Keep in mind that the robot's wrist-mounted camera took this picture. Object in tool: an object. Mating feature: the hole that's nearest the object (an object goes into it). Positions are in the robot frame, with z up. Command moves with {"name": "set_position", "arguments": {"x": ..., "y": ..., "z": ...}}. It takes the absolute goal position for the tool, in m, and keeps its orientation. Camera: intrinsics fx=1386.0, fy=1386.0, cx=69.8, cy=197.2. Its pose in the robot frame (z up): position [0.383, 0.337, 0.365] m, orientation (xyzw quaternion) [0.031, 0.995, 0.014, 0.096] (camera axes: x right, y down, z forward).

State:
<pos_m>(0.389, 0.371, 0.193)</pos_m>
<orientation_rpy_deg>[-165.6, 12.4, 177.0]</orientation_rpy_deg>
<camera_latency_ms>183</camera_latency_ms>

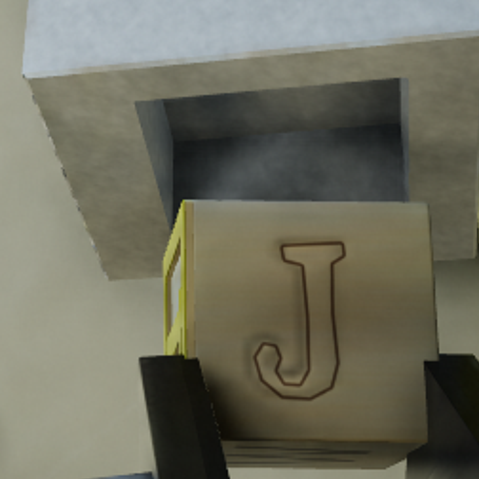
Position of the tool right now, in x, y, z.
(0.389, 0.371, 0.193)

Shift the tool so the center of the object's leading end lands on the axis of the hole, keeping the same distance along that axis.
{"name": "set_position", "arguments": {"x": 0.390, "y": 0.373, "z": 0.190}}
